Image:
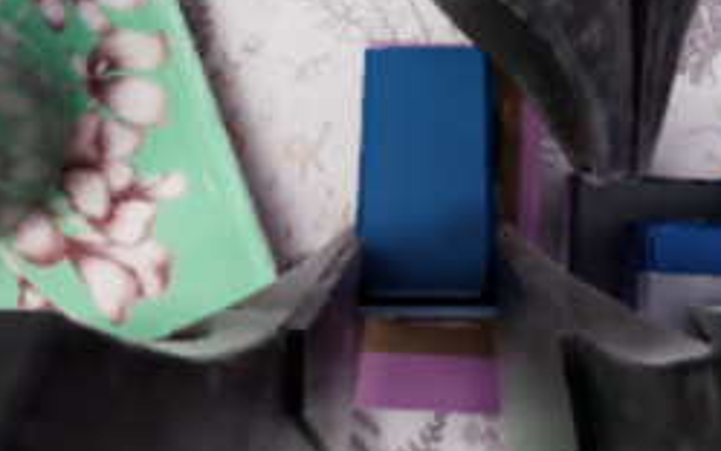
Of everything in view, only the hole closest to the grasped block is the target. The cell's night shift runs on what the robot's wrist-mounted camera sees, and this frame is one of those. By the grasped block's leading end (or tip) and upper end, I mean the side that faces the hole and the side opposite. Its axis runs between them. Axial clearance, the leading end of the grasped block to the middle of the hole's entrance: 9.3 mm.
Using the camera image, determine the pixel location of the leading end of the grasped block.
x=429, y=195
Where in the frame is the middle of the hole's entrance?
x=443, y=205
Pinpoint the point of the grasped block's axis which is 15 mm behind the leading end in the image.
x=427, y=175
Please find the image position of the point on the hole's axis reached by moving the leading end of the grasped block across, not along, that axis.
x=443, y=200
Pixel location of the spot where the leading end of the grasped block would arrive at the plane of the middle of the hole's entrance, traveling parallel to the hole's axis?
x=430, y=200
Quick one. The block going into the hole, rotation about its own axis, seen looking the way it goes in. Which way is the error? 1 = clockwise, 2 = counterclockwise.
2
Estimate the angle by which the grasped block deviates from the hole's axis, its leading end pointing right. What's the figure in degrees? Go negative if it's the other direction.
1
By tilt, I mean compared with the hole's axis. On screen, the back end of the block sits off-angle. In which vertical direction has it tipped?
Up
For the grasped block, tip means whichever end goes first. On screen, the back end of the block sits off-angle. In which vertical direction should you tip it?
Down
